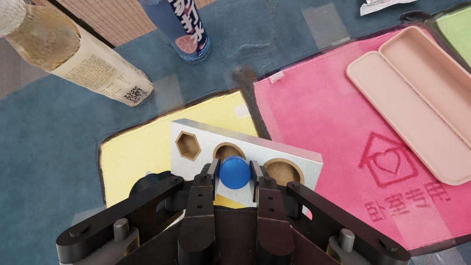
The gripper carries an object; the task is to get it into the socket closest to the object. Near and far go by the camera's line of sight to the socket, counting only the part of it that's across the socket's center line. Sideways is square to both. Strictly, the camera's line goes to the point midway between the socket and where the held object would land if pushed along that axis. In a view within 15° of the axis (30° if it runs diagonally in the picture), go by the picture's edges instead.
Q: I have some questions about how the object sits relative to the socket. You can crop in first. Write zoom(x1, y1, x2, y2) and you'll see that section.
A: zoom(190, 120, 290, 220)
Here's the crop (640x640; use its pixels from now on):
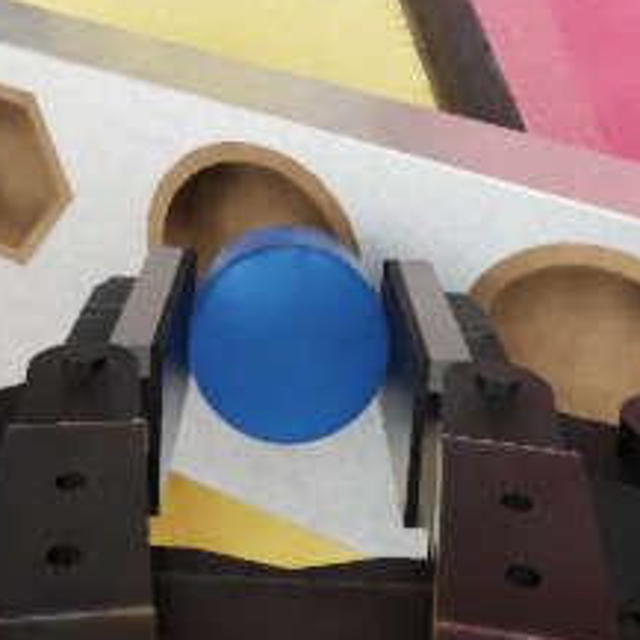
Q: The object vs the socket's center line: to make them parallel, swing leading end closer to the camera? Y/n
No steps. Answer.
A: yes
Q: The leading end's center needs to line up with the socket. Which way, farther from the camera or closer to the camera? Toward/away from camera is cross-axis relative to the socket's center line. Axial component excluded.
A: farther
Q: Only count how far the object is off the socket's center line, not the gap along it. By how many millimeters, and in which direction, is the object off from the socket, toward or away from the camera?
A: 3.7 mm toward the camera
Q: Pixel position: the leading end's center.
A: (286, 318)
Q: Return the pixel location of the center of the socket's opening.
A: (249, 257)
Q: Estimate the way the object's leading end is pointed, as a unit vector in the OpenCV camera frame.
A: [-0.01, 0.01, 1.00]
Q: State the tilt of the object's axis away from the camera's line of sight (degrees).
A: 13°
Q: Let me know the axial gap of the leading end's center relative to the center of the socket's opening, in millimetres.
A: 9.0 mm
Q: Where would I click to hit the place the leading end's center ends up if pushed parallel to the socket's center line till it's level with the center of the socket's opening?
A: (309, 294)
